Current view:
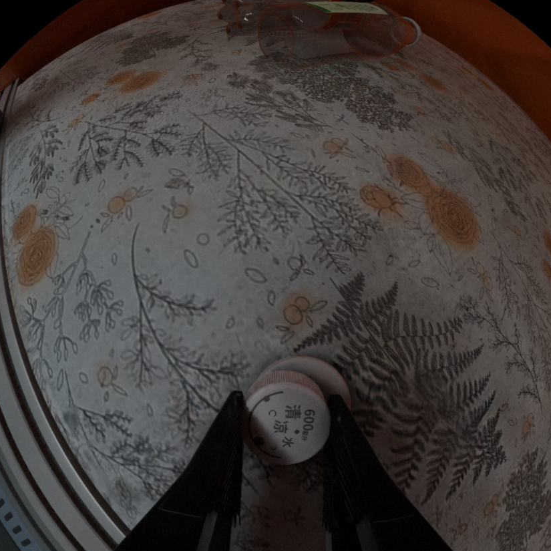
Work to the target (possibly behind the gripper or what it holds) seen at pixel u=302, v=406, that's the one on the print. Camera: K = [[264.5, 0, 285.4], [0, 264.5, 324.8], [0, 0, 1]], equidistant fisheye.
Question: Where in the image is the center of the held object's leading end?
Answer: (284, 410)

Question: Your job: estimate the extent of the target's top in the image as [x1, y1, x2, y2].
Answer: [251, 356, 351, 455]

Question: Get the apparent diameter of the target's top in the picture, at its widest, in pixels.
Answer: 101

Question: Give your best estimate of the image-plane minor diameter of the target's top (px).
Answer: 98

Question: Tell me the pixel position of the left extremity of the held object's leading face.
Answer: (243, 409)

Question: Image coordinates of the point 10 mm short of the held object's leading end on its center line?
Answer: (285, 420)

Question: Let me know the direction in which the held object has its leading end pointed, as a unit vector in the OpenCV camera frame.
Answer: [-0.02, -0.02, 1.00]

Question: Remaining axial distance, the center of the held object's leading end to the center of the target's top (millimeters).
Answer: Hard to tell from nearly end-on: about 0 to 7 mm. A look from the side would settle it.

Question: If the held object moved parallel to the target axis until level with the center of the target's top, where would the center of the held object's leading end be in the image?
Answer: (283, 408)

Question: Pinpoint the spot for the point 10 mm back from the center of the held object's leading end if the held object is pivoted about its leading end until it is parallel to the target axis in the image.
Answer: (287, 414)

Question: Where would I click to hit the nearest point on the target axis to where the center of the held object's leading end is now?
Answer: (304, 408)

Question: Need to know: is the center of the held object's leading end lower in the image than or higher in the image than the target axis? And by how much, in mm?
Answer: 0.4 mm lower

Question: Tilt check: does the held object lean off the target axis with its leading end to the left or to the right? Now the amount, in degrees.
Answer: 3.8° right

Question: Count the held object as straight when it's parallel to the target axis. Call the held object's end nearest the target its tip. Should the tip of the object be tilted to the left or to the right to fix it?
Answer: The tip should be tilted to the left.

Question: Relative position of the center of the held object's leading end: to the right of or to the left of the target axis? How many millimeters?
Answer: 7.2 mm left

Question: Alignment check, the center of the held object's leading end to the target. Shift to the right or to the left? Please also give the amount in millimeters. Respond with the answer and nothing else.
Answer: 7.2 mm right

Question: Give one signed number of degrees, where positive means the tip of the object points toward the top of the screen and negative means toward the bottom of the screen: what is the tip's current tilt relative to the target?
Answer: 10.5

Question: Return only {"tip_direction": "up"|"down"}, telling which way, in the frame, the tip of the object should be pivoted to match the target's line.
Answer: {"tip_direction": "down"}
